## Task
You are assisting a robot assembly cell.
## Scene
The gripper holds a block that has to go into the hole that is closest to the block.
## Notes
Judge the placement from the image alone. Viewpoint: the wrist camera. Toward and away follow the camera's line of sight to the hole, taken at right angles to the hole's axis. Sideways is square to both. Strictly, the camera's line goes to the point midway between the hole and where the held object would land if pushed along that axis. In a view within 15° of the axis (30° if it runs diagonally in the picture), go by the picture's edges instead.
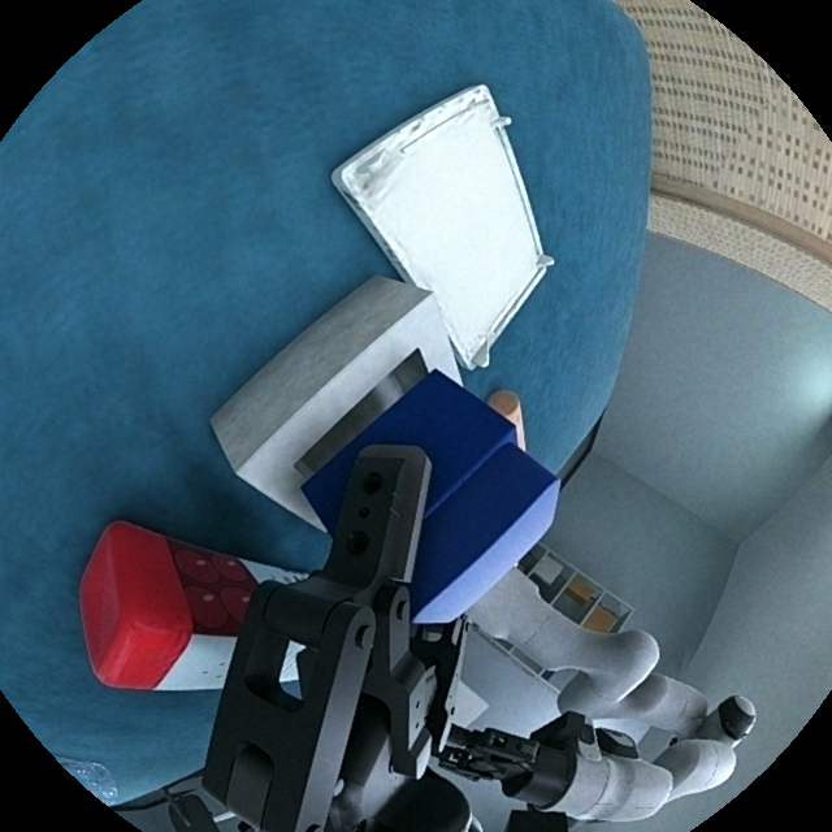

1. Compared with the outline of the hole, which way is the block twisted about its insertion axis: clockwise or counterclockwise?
It's twisted counterclockwise.
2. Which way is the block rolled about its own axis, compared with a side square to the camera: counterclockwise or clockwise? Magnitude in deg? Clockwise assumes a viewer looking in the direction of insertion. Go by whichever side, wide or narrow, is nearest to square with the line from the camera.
clockwise, 3°
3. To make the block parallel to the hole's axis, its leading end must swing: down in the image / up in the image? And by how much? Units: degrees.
down, 5°
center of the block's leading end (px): [399, 465]
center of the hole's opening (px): [388, 448]
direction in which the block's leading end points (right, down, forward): [-0.61, -0.53, 0.59]
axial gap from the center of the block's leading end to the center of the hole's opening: 10 mm
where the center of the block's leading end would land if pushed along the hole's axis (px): [384, 453]
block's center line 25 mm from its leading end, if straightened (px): [442, 501]
